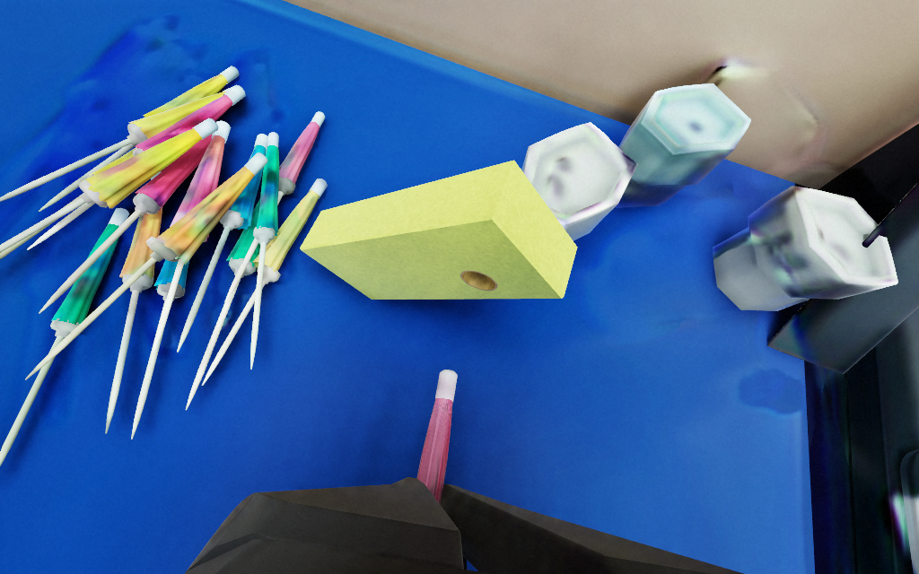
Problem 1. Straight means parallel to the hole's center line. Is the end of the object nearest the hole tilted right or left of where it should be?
left

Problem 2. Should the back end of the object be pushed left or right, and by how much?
Left, 10°

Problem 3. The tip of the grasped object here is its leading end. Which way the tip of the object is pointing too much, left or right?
It points too much to the left.

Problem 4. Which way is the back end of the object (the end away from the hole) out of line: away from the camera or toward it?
Toward it

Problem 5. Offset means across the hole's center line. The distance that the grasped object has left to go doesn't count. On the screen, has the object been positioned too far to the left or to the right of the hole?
It has been positioned too far to the right.

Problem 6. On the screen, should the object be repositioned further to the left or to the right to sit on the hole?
It should be repositioned further to the left.

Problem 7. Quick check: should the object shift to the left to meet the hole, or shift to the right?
It should shift to the left.
